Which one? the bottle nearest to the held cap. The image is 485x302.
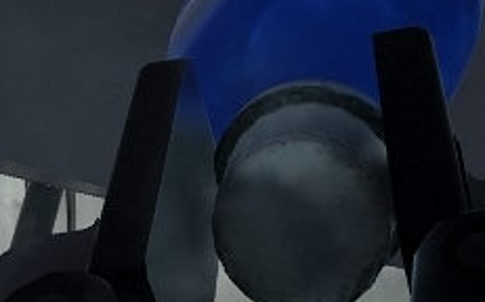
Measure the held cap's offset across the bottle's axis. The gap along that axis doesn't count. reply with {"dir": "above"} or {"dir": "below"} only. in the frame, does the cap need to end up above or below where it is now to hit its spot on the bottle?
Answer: {"dir": "above"}
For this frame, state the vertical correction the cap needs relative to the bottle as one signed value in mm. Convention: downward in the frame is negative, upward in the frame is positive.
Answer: +7.1 mm
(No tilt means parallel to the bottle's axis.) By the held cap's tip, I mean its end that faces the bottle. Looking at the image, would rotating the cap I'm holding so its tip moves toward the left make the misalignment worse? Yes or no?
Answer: No
